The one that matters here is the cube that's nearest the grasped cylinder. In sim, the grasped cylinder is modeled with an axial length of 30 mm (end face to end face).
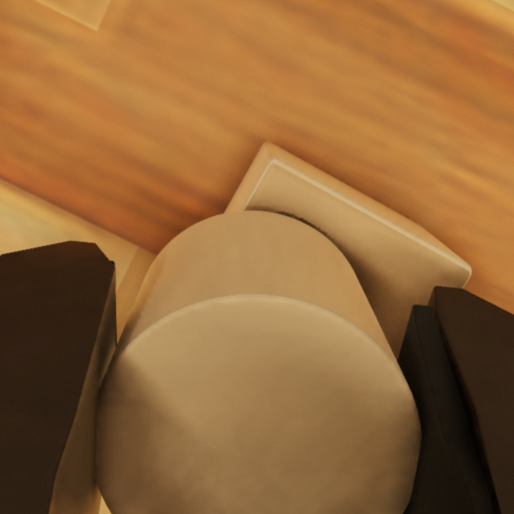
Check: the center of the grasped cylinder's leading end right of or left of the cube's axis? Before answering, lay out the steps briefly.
Leading end at (250, 319), cube at (316, 310)
Gap along the axis ≈ 2.3 mm
Pushed straight on, it lands at (249, 313)
Its miss has a component of 65.7 px left
Scale that way ≈ 7.69 px/mm
Offset = 65.7 / 7.69 = 8.5 mm
=> Left

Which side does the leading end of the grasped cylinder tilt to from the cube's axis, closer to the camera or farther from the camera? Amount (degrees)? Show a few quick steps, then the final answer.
If it were straight, the grasped cylinder would be seen about 19° from end-on
It's seen about 22° from end-on
Its back end leans 22 - 19 = 3° farther from the camera, so its leading end points closer to the camera
=> 3 deg closer

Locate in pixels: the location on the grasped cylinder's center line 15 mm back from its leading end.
(251, 373)

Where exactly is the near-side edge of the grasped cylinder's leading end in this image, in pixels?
(230, 211)

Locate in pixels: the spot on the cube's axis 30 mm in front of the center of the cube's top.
(349, 418)

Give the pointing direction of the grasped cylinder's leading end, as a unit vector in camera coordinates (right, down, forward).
[0.06, -0.24, 0.97]

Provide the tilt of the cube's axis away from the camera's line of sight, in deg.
19
